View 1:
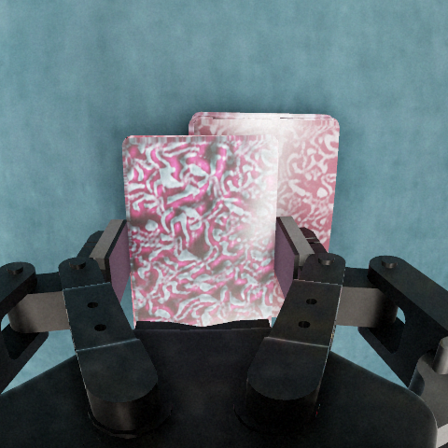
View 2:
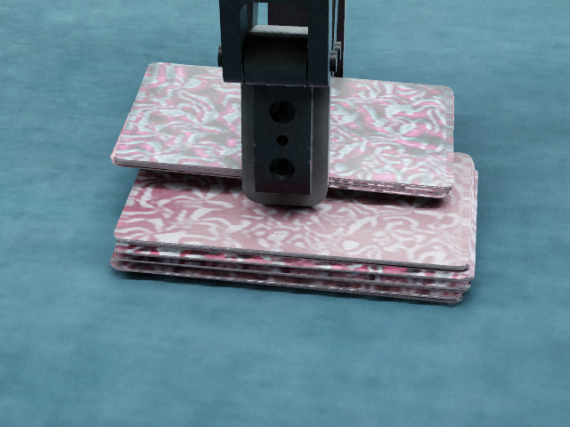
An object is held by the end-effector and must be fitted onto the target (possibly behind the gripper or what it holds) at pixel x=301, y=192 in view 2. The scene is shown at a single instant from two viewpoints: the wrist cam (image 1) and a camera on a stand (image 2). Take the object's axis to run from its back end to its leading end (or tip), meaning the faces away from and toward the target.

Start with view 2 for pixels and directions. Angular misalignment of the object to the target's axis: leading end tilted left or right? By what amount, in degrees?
left, 2°

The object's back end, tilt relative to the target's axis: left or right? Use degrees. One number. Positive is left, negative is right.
-2

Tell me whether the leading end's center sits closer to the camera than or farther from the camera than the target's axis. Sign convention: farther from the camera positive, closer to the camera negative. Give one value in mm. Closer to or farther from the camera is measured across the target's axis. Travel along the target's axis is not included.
25.6

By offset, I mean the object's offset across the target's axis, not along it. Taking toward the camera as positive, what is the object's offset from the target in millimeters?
-25.6 mm

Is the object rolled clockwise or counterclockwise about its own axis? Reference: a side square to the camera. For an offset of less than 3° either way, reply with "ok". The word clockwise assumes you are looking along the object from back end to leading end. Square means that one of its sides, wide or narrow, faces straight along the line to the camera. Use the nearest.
clockwise

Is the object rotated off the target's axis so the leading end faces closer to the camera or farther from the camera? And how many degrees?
farther, 1°

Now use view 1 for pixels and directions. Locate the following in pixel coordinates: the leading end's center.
(201, 248)

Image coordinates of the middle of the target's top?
(263, 228)

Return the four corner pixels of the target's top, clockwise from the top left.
(191, 117), (340, 119), (319, 314), (190, 318)

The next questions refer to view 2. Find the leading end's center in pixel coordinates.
(289, 129)

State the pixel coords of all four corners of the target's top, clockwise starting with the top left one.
(155, 128), (474, 151), (470, 267), (109, 238)

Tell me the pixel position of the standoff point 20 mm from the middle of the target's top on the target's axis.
(303, 126)

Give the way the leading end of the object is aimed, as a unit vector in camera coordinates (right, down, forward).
[-0.05, 0.85, 0.53]

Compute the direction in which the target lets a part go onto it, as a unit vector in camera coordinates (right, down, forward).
[-0.02, 0.85, 0.52]

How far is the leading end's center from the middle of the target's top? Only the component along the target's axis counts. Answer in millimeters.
5.2 mm

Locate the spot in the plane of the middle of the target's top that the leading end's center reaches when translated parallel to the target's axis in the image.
(288, 145)

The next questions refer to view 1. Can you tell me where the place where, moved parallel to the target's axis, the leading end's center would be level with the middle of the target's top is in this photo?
(201, 242)

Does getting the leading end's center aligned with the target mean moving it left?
no

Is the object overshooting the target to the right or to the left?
left

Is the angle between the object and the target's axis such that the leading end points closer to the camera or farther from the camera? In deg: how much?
farther, 2°

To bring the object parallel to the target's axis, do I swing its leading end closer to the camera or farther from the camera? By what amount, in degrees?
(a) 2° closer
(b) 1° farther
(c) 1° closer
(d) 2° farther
a
